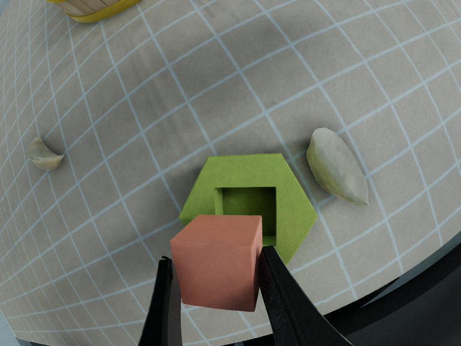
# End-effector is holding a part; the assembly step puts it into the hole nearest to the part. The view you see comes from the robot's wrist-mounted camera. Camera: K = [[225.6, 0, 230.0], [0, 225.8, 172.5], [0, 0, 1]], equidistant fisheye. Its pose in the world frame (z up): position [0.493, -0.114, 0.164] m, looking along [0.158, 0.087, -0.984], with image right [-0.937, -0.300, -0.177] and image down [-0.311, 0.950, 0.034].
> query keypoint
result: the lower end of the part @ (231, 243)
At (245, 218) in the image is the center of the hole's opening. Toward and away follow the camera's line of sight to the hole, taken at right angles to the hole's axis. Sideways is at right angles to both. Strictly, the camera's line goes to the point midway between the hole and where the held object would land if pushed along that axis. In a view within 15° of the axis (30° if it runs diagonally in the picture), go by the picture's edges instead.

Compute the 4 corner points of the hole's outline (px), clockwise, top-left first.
(214, 187), (276, 186), (276, 247), (216, 246)
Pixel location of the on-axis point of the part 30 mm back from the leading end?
(215, 274)
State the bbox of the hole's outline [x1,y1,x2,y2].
[214, 186, 276, 247]
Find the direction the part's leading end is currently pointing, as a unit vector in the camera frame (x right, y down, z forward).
[0.23, -0.16, 0.96]
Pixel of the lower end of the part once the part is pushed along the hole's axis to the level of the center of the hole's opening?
(234, 238)
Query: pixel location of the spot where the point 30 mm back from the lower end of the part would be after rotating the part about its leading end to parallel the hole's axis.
(219, 266)
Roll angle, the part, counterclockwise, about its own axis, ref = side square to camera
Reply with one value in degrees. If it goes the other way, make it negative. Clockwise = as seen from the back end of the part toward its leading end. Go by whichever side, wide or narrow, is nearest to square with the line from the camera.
27.7
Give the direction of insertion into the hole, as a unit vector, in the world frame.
[0.00, 0.00, -1.00]
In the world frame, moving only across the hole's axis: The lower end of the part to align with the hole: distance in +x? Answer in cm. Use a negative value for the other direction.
-0.24
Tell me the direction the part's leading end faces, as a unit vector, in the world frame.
[-0.02, -0.14, -0.99]
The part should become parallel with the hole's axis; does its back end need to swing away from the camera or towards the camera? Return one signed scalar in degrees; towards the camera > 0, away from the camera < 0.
8.3
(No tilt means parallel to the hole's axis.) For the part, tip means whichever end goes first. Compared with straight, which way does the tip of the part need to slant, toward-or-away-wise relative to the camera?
Away from the camera
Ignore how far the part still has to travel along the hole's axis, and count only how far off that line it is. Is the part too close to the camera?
No.
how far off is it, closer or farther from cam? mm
farther, 14.7 mm
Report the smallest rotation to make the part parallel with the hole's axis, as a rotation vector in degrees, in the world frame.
[8, -1, 0]
